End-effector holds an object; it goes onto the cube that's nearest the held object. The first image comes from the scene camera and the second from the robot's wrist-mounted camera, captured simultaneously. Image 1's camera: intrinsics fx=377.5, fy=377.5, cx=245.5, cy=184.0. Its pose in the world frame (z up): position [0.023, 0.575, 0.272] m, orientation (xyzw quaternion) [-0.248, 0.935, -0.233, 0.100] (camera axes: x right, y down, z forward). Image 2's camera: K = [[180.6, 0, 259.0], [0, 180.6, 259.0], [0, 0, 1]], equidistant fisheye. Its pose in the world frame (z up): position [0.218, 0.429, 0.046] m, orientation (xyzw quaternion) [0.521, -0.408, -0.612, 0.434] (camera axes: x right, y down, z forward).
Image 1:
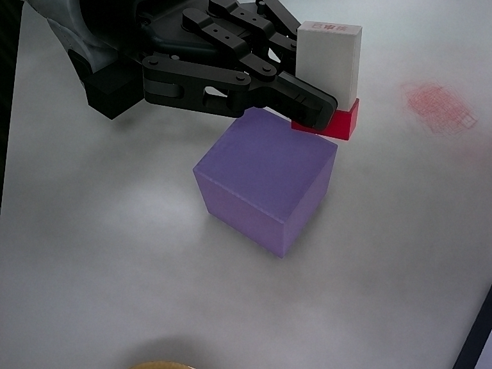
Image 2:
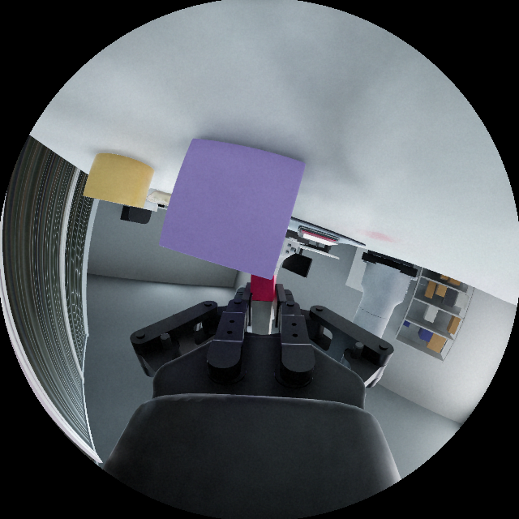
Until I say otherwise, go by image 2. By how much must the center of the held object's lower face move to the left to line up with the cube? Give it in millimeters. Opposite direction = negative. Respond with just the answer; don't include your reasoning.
34

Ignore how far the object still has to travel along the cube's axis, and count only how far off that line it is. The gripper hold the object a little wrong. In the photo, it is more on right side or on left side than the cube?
Right side

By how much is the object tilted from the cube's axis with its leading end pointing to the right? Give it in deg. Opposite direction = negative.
-14

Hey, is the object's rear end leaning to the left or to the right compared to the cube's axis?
Right

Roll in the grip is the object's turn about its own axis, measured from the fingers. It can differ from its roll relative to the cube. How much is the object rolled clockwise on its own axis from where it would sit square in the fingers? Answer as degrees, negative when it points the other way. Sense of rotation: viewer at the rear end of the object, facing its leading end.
-6

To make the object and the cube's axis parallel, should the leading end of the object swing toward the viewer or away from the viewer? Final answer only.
Toward

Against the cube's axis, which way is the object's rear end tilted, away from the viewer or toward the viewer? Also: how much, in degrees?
Toward, 12°

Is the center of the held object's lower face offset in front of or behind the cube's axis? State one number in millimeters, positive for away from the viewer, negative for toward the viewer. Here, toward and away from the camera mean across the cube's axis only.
21

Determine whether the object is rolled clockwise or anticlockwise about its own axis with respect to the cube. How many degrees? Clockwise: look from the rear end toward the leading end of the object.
Anticlockwise, 9°
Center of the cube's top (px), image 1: (265, 157)
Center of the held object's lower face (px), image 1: (323, 127)
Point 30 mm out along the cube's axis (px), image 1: (263, 128)
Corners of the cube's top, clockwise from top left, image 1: (250, 101), (339, 144), (283, 224), (191, 169)
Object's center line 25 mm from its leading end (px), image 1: (325, 92)
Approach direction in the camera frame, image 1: [0.07, 0.49, 0.87]
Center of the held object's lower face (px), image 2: (264, 274)
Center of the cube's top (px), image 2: (223, 255)
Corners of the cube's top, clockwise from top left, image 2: (157, 245), (197, 241), (267, 261), (272, 280)
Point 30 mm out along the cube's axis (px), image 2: (214, 293)
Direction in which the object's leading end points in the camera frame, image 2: [0.04, -1.00, 0.07]
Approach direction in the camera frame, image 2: [0.28, -0.95, -0.12]
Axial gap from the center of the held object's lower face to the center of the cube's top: 9 mm
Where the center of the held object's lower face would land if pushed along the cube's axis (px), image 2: (268, 264)
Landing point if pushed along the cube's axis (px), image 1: (321, 135)
